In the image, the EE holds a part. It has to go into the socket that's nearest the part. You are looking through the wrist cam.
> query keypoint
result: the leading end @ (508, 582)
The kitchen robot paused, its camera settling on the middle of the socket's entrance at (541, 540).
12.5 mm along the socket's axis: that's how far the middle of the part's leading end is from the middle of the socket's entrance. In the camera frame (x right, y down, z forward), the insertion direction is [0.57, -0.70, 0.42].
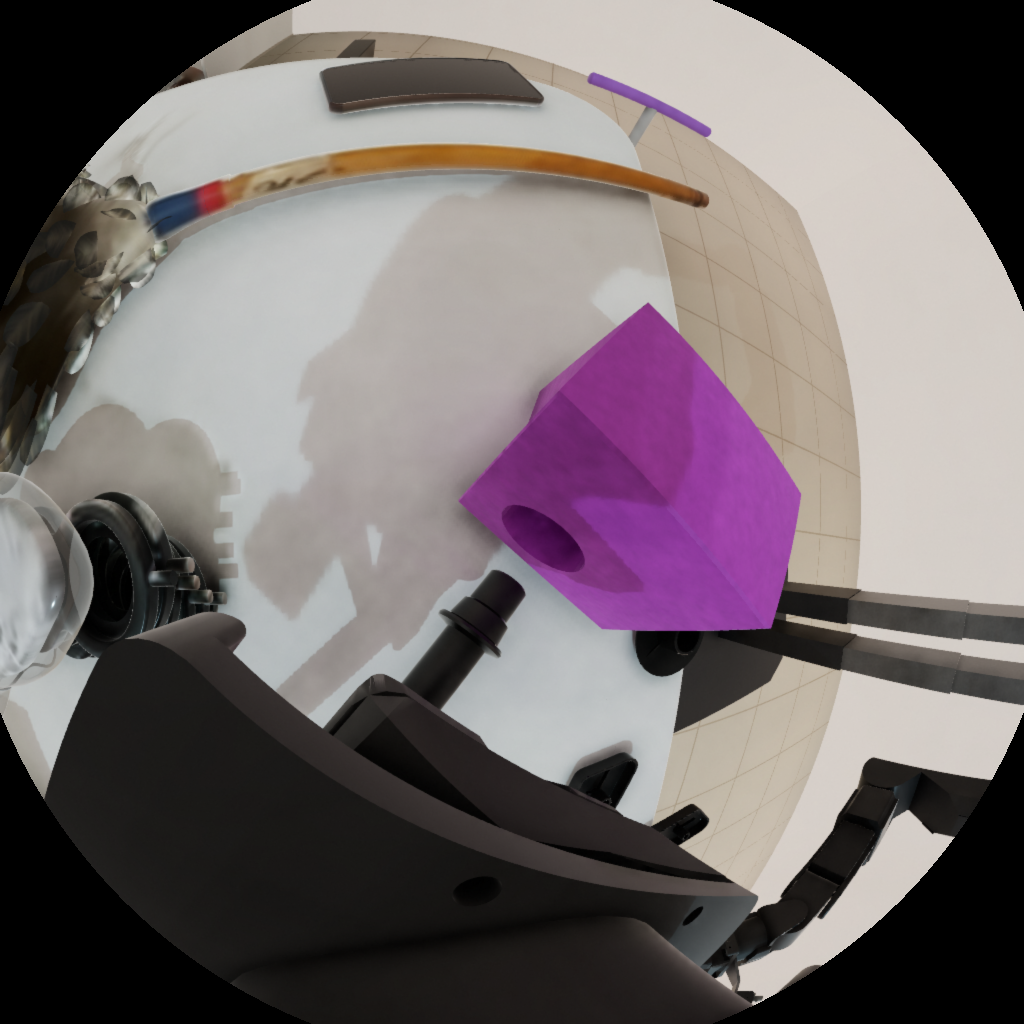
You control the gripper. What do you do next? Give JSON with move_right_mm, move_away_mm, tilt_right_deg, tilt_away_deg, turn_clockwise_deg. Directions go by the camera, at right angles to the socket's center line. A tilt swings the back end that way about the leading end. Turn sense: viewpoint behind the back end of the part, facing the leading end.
{"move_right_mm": 0.5, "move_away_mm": -17.0, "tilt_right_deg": 0, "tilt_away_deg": 0, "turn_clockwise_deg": 0}
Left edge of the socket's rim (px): (502, 511)
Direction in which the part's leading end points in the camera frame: [0.57, -0.70, 0.42]
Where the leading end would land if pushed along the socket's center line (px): (528, 555)
